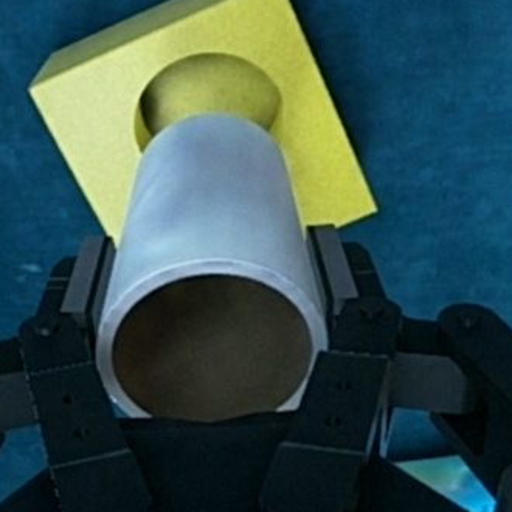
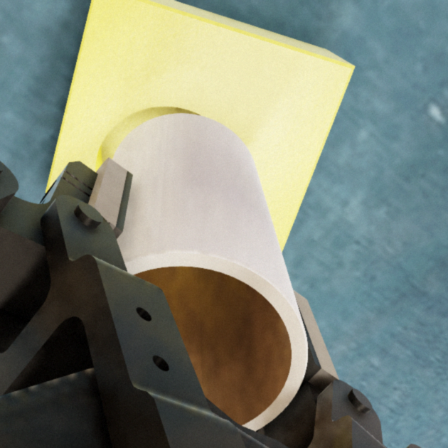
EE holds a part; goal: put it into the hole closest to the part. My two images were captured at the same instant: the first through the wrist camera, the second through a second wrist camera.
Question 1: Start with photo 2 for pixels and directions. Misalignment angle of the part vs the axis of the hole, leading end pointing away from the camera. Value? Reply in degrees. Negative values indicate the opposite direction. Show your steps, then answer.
Leading end at (183,182)
50 mm back along its center line: (183,252)
If it were straight, that would be at (189,245)
The difference has a component of 6.0 px away from the camera
At about 3.62 px/mm, that's 6.0 / 3.62 = 1.7 mm
Its rear end leans asin(1.7 / 50) = 2° that way, so its leading end points toward the camera
Final answer: -2
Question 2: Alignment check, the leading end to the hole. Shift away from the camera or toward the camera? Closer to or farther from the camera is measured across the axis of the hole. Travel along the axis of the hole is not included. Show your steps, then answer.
Photo 2: leading end at (183,182), hole at (167,174)
Photo 1: leading end at (211,182), hole at (209,123)
Let g be the gap along the axis, d the offset away from photo 2's camera, and s the offset to the right in photo 2
s ≈ 5.6 mm
In photo 2 it looks 2.7 mm out along the axis: 0.31 g + 0.95 d - 0.04 s = 2.7
In photo 1 it looks 18.4 mm out along the axis: 0.35 g - 0.68 d + 0.65 s = 18.4
Solving: g = 29.5 mm, d = -6.5 mm
Final answer: Away
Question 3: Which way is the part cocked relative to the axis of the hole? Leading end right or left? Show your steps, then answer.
Leading end at (183,182)
50 mm back along its center line: (183,252)
If it were straight, that would be at (189,245)
The difference has a component of 5.6 px left
At about 3.97 px/mm, that's 5.6 / 3.97 = 1.4 mm
Its rear end leans asin(1.4 / 50) = 2° that way, so its leading end points right
Final answer: Right
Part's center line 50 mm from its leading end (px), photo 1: (211,256)
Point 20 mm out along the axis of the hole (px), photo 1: (209,145)
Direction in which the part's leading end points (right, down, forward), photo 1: [-0.03, -0.24, 0.97]
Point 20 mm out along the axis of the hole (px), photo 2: (167,192)
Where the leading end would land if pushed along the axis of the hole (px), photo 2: (181,156)
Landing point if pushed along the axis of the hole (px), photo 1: (211,146)
